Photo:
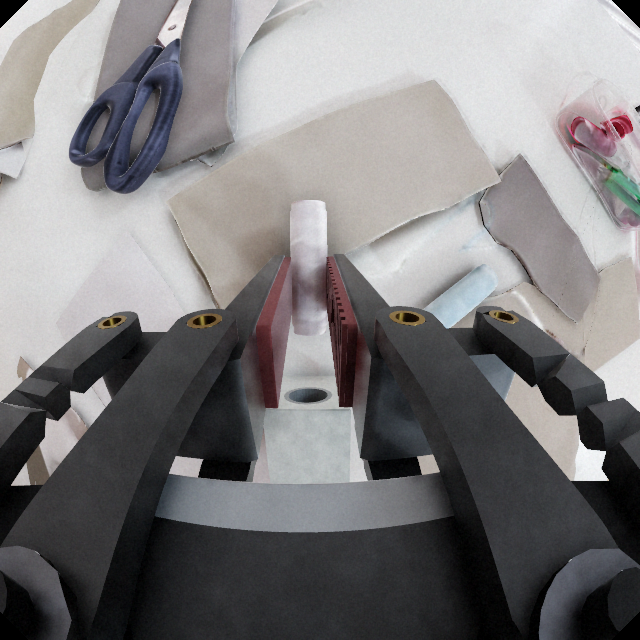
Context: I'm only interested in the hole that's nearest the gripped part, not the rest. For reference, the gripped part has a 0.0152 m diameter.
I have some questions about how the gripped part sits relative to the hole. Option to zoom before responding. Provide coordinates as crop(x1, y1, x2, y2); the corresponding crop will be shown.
crop(190, 190, 470, 470)
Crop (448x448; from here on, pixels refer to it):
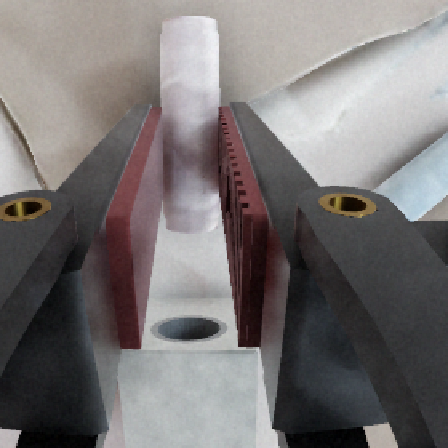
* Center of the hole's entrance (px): [188, 328]
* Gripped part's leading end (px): [191, 227]
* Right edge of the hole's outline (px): [220, 327]
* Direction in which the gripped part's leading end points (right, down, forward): [0.01, 0.98, 0.19]
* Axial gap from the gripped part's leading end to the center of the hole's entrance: 26.7 mm
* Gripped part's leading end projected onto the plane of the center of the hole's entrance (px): [194, 321]

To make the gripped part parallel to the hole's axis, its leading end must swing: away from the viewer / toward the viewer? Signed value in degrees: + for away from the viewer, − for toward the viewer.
-4

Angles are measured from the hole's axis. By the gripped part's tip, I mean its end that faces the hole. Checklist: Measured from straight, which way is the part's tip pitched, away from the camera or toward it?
The tip is pitched 4° away from the camera.

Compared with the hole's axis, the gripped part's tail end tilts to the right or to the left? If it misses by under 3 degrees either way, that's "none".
none

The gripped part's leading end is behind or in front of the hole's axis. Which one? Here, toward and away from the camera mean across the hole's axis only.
Behind
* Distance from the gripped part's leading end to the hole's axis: 5.5 mm
